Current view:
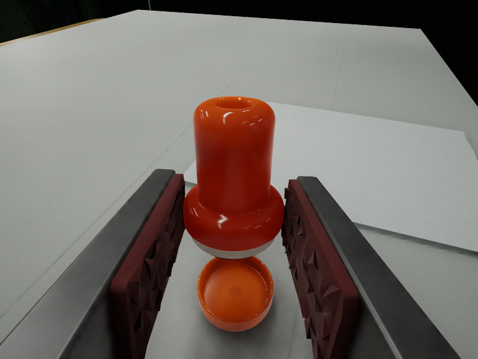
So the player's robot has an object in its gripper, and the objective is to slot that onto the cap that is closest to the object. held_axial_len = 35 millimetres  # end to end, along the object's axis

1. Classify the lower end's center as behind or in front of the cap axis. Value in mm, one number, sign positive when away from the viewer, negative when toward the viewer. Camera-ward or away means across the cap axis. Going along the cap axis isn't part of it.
0
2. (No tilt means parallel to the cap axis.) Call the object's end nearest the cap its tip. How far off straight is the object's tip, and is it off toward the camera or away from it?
10°, toward the camera
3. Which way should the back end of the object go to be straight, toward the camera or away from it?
Toward the camera, by 10°.
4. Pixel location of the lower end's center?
(233, 232)
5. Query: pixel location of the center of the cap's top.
(235, 283)
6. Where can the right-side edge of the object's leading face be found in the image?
(273, 232)
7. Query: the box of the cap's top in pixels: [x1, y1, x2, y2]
[196, 250, 273, 322]
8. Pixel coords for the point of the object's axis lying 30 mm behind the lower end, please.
(234, 127)
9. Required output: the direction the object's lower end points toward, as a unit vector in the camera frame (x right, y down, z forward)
[-0.01, 0.87, 0.50]
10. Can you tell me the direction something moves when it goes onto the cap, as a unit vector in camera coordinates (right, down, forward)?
[0.00, 0.77, 0.64]
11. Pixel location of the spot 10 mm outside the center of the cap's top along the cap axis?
(235, 265)
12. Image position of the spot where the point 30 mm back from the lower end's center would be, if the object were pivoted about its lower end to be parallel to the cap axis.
(232, 137)
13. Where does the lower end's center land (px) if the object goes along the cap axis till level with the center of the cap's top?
(234, 281)
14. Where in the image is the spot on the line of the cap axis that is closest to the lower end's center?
(234, 233)
